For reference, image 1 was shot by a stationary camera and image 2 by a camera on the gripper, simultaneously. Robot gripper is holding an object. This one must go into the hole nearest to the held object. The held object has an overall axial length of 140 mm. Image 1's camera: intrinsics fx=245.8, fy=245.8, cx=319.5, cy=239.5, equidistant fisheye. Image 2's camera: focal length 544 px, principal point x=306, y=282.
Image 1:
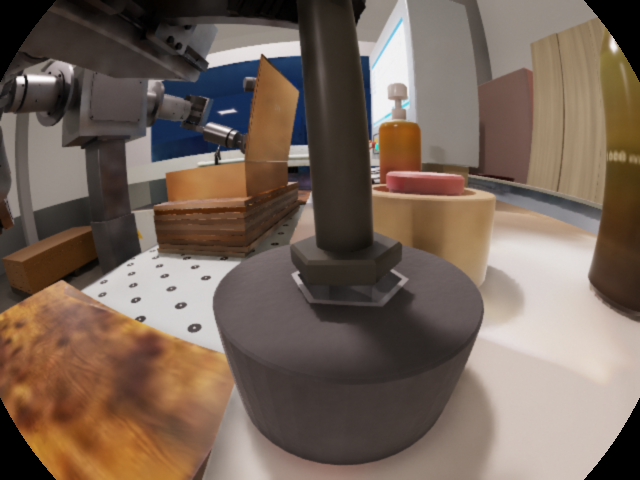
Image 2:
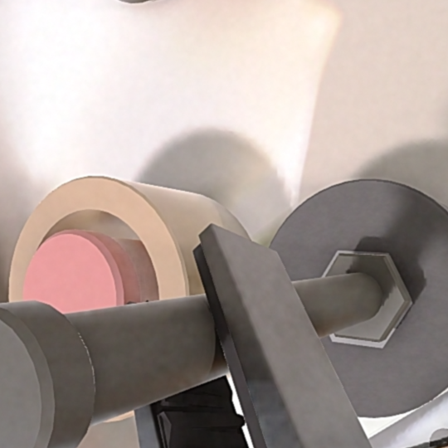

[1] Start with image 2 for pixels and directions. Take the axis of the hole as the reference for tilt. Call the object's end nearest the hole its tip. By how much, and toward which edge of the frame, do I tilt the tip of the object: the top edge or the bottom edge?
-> 3.0° toward the bottom edge
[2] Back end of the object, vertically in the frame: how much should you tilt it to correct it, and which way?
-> 3.0°, up
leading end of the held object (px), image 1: x=345, y=264
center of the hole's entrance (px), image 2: x=359, y=298
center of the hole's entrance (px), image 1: x=349, y=277
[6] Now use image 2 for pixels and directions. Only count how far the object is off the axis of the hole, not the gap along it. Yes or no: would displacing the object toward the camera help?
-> No
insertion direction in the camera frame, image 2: [0.45, 0.00, 0.89]
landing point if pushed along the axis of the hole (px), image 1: x=345, y=283
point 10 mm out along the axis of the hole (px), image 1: x=350, y=248
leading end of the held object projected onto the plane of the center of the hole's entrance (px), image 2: x=371, y=295
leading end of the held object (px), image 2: x=365, y=295
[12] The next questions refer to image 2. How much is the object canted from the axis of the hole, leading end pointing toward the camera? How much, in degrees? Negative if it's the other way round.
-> -1.1
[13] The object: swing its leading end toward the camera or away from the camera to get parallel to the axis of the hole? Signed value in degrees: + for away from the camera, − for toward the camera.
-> -1.1
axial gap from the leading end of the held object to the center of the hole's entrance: 6.6 mm
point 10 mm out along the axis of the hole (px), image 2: x=349, y=299
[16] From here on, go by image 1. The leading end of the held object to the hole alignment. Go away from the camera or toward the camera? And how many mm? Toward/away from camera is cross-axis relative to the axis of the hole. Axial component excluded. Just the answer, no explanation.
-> away, 4.8 mm
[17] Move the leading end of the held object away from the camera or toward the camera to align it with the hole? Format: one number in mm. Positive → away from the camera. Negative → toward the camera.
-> 4.8
